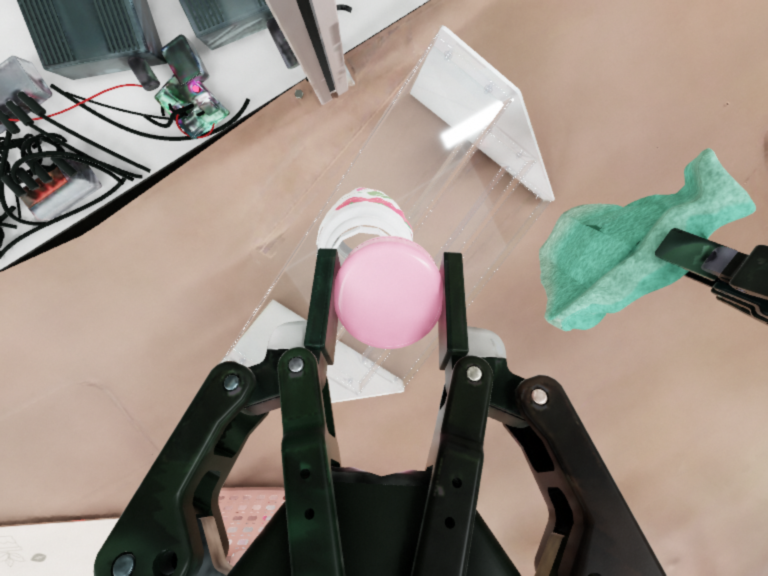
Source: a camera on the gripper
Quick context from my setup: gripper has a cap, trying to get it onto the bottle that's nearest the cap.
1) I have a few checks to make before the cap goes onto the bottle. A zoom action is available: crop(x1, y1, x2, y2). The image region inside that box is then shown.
crop(280, 180, 490, 390)
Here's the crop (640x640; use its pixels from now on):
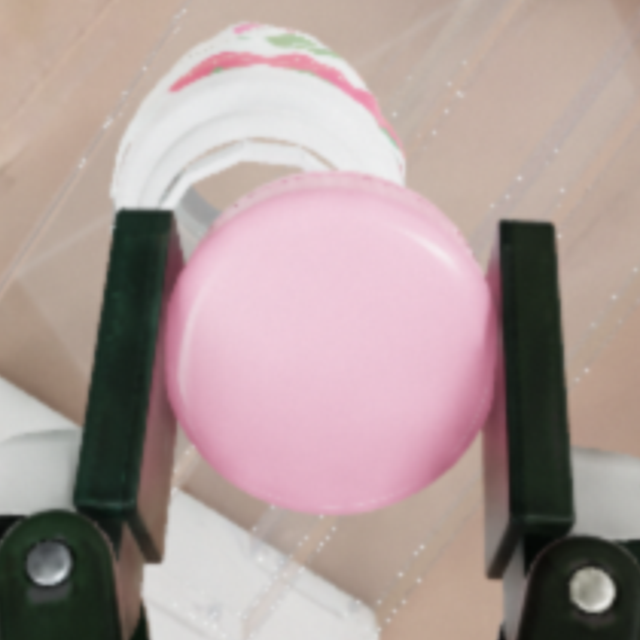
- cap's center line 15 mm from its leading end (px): (330, 359)

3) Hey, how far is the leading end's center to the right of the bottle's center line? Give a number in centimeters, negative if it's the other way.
+0.92

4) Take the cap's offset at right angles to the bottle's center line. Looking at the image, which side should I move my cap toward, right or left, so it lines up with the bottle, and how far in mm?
Left, 9.2 mm
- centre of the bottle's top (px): (260, 267)

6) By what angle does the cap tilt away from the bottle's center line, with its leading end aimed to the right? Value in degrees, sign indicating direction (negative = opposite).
+4
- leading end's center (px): (332, 326)
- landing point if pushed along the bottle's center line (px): (322, 283)

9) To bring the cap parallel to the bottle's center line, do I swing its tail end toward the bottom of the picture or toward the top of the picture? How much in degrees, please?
0 degrees

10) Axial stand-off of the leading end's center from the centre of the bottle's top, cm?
Unclear when looking along the axis: probably 2.10 to 4.00 cm. A look from the side would settle it.
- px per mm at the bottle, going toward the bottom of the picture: 6.6
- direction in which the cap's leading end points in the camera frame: [0.03, -0.26, 0.97]

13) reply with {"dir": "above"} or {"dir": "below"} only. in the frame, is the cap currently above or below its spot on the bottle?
{"dir": "below"}

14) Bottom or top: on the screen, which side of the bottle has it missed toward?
bottom
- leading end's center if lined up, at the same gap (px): (260, 308)
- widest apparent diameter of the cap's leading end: 313 px
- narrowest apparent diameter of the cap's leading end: 301 px
